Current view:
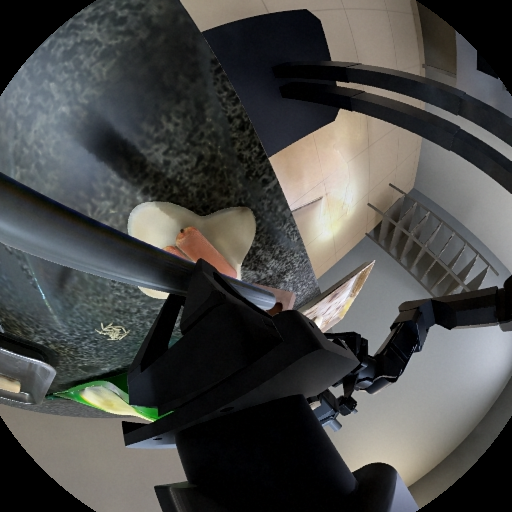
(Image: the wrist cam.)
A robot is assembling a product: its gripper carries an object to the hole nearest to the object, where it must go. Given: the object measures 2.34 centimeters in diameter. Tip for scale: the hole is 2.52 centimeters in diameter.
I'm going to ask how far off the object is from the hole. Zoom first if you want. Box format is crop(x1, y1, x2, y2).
crop(200, 240, 300, 340)
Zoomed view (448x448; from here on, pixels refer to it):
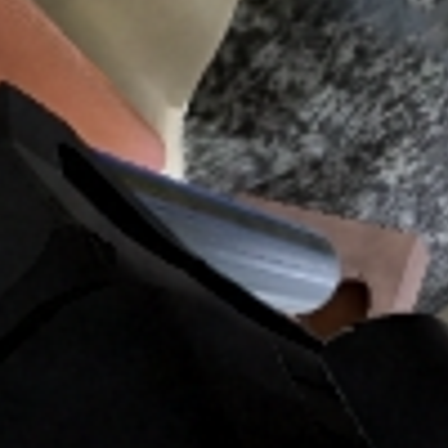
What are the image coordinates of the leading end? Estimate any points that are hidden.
(301, 270)
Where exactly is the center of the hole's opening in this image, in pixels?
(332, 301)
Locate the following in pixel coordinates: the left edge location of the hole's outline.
(294, 306)
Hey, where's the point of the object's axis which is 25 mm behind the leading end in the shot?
(264, 261)
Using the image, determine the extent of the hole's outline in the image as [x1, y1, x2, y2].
[294, 264, 370, 339]
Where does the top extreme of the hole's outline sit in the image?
(330, 264)
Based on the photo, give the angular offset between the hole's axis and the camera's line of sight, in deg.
23
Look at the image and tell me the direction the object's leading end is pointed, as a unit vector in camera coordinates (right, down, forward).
[0.42, 0.28, 0.86]
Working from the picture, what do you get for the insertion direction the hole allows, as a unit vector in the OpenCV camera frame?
[0.34, 0.49, 0.80]
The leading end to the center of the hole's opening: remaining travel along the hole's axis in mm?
Can't tell exactly at this size: probably 22 to 53 mm. A closer look would help.
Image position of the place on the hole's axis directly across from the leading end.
(293, 261)
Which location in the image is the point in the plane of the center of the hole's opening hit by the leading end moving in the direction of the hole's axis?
(339, 309)
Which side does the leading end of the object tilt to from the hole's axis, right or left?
right
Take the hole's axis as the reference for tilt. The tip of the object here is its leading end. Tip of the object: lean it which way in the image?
Left
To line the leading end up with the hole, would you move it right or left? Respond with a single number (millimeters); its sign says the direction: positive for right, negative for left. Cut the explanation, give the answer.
-2.2
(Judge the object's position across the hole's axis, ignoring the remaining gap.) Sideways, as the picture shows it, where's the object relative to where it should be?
Too far right
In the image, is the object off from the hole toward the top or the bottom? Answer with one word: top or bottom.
bottom
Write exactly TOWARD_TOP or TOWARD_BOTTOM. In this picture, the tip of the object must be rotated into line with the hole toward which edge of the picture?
TOWARD_BOTTOM
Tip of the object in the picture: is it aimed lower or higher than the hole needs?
higher
